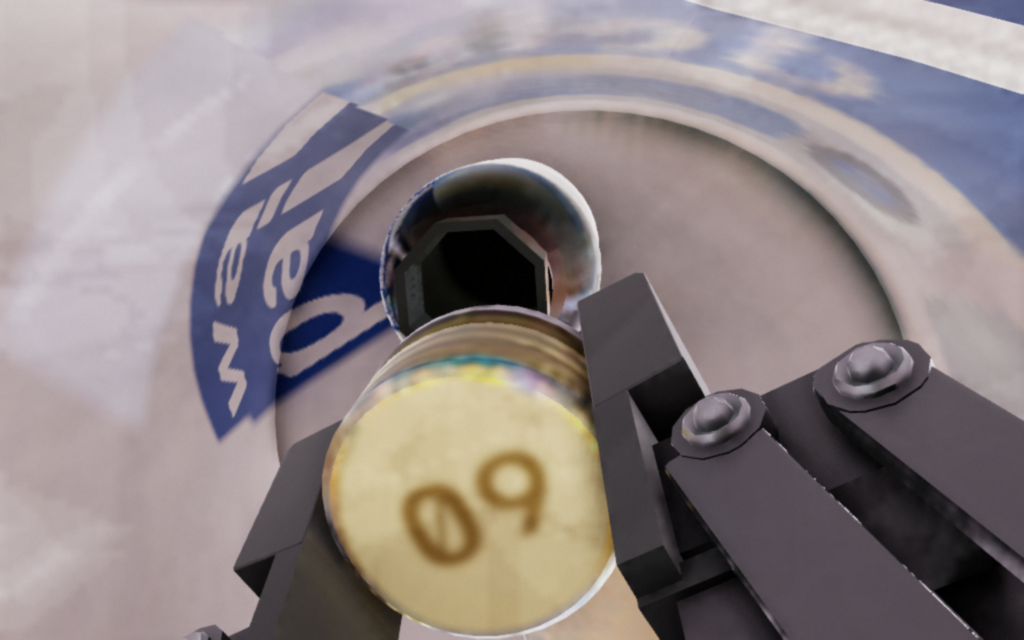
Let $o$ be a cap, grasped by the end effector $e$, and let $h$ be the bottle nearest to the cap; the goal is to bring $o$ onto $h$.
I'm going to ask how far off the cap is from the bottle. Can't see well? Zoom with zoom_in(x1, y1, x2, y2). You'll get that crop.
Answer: zoom_in(290, 120, 810, 640)
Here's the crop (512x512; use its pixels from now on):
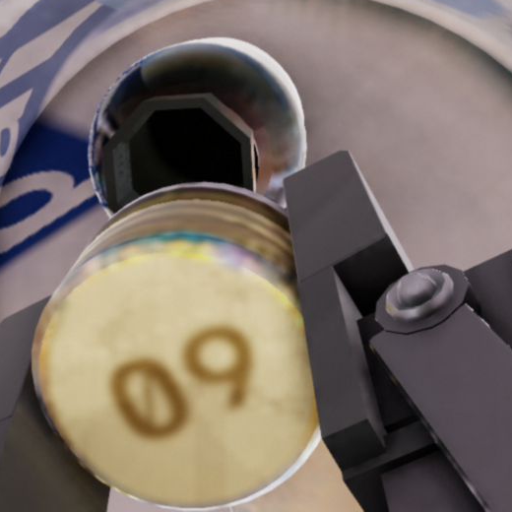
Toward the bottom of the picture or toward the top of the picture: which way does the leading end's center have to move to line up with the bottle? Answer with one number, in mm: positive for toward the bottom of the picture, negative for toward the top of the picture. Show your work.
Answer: Leading end at [204, 302], bottle at [178, 173]
Gap along the axis ≈ 31.5 mm
Pushed straight on, it lands at [222, 238]
Its miss has a component of 64.3 px toward the bottom of the picture
Scale that way ≈ 6.86 px/mm
Offset = 64.3 / 6.86 = 9.4 mm
Answer: -9.4
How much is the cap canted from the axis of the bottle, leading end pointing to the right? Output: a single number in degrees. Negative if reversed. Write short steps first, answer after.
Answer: Leading end at [204, 302]
10 mm back along its center line: [192, 344]
If it were straight, that would be at [195, 333]
The difference has a component of 2.7 px to the left
At about 10.42 px/mm, that's 2.7 / 10.42 = 0.3 mm
Its back end leans asin(0.3 / 10) = 2° that way, so its leading end points to the right
Answer: +2
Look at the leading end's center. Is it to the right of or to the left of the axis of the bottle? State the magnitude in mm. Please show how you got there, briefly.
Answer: Leading end at [204, 302], bottle at [178, 173]
Gap along the axis ≈ 31.5 mm
Pushed straight on, it lands at [222, 238]
Its miss has a component of 43.8 px to the right
Scale that way ≈ 6.95 px/mm
Offset = 43.8 / 6.95 = 6.3 mm
Answer: 6.3 mm right
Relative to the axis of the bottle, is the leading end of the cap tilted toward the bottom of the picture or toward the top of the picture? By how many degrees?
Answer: 7° up
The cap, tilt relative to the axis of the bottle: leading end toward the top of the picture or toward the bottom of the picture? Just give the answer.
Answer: Up
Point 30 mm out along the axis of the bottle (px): [146, 213]
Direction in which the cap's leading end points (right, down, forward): [0.09, -0.28, 0.95]
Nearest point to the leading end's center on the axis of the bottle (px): [144, 216]
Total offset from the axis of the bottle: 11.3 mm
